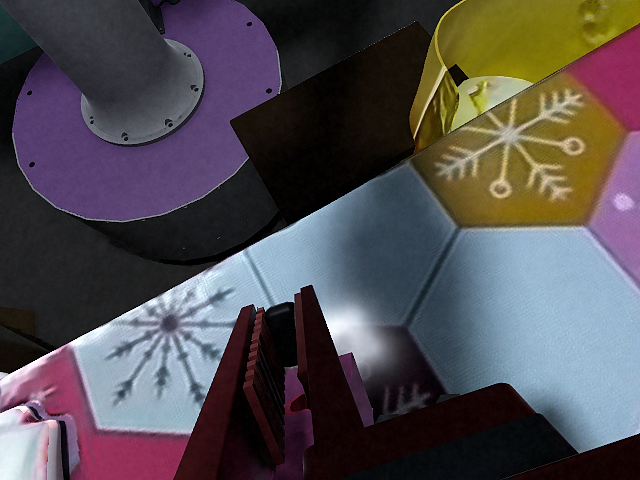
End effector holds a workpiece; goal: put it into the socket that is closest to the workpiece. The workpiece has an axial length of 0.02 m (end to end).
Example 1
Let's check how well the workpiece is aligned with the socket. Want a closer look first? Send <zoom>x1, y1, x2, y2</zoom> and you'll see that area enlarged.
<zoom>210, 290, 390, 470</zoom>
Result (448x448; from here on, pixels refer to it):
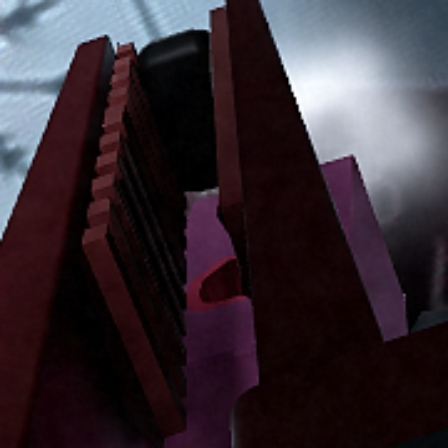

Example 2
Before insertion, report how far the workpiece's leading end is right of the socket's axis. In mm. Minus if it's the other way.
0.2

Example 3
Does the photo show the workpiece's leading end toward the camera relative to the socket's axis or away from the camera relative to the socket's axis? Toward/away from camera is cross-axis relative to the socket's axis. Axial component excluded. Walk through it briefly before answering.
Leading end at x=222, y=182, socket at x=253, y=271
Gap along the axis ≈ 13.9 mm
Pushed straight in, it lands at x=259, y=285
Its miss has a component of 14.9 px toward the camera
Scale that way ≈ 3.51 px/mm
Offset = 14.9 / 3.51 = 4.2 mm
Answer: Toward

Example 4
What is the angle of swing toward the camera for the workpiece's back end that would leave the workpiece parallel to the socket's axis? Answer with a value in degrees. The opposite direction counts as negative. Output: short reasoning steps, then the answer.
Leading end at x=222, y=182
10 mm back along its center line: x=196, y=110
If it were straight, that would be at x=195, y=106
The difference has a component of 2.7 px toward the camera
At about 2.18 px/mm, that's 2.7 / 2.18 = 1.2 mm
Its back end leans asin(1.2 / 10) = 7° that way, so its leading end points away from the camera
Answer: -7
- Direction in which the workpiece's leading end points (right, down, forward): [0.31, 0.93, 0.20]
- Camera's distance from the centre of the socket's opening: 13.8 cm
